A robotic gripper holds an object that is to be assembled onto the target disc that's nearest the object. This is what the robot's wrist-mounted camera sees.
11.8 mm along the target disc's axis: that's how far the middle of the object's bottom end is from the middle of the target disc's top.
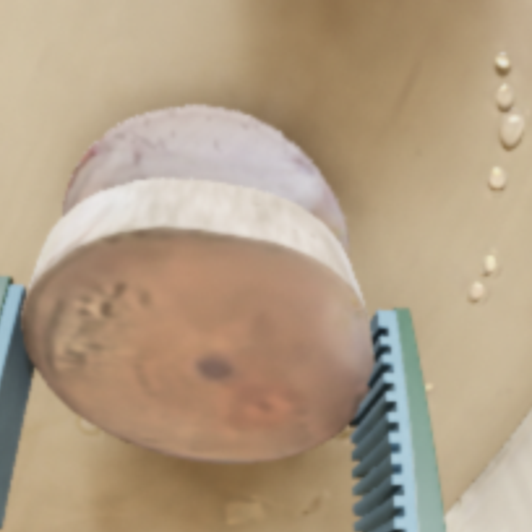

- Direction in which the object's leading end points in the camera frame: [0.09, -0.49, 0.87]
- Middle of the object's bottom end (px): [198, 311]

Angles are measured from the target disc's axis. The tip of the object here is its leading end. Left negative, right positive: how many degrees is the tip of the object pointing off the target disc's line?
-7.2°

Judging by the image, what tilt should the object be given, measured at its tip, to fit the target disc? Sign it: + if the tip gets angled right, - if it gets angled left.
7.2°
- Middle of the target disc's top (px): [198, 251]
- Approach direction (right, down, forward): [0.23, -0.20, 0.95]

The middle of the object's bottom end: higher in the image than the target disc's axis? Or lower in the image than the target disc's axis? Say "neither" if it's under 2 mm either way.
Lower

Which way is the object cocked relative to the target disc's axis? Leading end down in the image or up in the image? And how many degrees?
17.6° up

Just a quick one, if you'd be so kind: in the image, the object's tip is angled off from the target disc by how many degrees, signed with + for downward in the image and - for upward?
-17.6°
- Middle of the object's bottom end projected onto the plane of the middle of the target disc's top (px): [208, 294]
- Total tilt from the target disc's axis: 19.1°
